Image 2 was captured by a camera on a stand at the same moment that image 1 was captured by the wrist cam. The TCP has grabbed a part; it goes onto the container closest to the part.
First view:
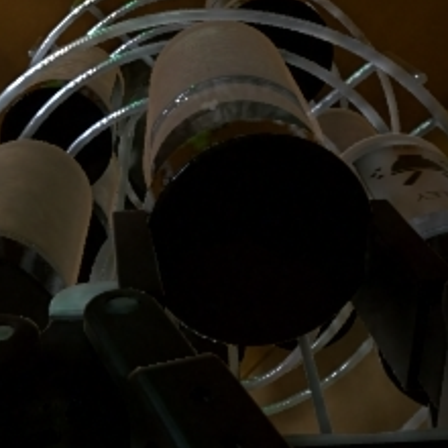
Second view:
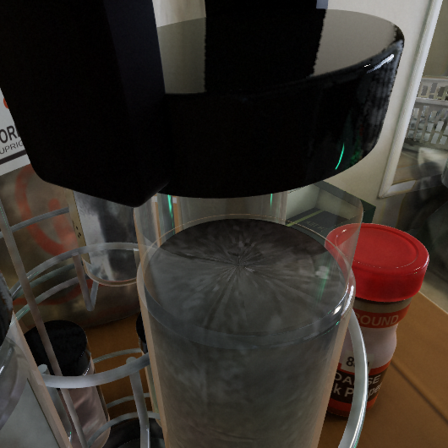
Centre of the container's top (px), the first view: x=234, y=165
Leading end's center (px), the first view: x=248, y=224
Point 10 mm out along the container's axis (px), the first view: x=237, y=180
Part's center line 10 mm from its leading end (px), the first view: x=258, y=242
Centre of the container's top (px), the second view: x=238, y=262
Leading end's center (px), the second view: x=225, y=124
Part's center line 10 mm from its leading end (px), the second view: x=224, y=59
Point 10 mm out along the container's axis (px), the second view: x=239, y=220
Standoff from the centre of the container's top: 28.3 mm
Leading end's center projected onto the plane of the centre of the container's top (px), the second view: x=225, y=261
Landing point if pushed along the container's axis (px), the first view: x=238, y=175

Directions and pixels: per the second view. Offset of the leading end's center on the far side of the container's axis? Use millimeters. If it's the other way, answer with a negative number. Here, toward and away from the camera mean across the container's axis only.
+0.2

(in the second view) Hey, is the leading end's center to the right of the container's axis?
No

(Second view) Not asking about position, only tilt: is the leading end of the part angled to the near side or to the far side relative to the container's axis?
Far side

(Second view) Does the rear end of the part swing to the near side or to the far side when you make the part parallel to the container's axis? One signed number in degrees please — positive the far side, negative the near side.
+7

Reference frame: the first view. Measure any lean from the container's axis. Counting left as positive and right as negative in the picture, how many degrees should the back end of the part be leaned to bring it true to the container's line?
6°

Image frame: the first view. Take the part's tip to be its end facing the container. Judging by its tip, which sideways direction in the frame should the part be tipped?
Right

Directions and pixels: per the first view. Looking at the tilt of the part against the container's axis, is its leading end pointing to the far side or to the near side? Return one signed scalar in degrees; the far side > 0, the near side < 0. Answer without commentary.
+2

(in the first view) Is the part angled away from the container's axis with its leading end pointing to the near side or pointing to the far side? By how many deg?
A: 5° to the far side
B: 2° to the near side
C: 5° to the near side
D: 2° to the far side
D
